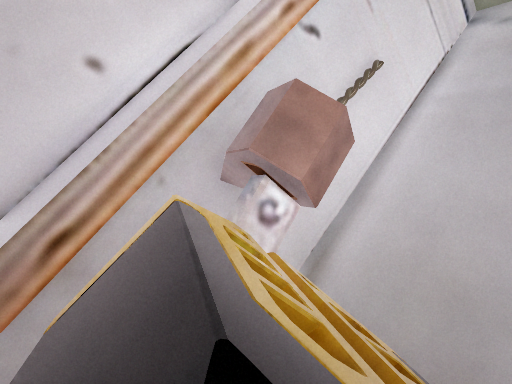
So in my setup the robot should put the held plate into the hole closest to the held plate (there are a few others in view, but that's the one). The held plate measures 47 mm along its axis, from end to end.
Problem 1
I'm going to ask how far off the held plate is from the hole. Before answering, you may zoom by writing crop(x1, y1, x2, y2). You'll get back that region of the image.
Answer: crop(190, 90, 350, 250)
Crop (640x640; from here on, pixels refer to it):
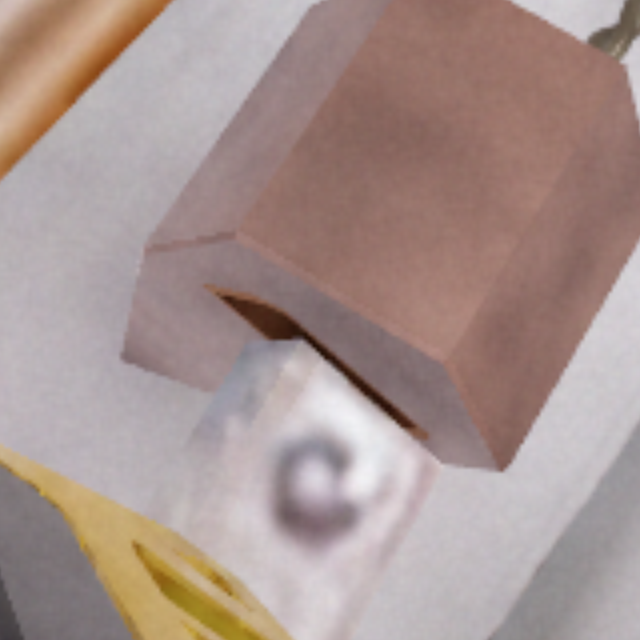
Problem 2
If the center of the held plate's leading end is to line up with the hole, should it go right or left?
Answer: Left
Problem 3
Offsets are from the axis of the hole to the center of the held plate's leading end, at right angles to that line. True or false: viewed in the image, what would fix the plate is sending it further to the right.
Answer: False
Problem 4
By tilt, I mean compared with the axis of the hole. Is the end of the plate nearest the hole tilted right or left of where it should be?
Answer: left
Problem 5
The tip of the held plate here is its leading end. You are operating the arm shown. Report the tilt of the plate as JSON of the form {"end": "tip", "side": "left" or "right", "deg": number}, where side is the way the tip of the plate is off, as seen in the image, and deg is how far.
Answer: {"end": "tip", "side": "left", "deg": 2}
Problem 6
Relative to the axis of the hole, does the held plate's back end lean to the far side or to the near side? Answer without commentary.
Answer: Near side
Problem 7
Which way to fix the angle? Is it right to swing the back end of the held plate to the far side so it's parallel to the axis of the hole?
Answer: Yes
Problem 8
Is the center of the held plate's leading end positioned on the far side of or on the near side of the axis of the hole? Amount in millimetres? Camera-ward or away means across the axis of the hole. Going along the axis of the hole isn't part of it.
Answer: Near side, 11 mm
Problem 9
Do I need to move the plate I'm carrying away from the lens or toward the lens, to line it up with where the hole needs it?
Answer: I need to move it away from the lens.
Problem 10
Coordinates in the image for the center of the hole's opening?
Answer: (318, 362)
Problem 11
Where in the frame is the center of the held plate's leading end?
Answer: (356, 395)
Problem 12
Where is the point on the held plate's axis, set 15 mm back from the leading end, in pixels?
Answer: (253, 577)
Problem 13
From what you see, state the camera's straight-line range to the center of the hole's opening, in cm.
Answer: 10.5 cm
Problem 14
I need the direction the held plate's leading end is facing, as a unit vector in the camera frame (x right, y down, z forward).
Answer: [0.48, -0.82, 0.31]
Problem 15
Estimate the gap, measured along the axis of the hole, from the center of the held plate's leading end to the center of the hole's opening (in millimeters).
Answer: 4 mm
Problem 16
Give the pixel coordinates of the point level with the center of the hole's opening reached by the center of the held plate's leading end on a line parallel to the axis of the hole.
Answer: (384, 351)
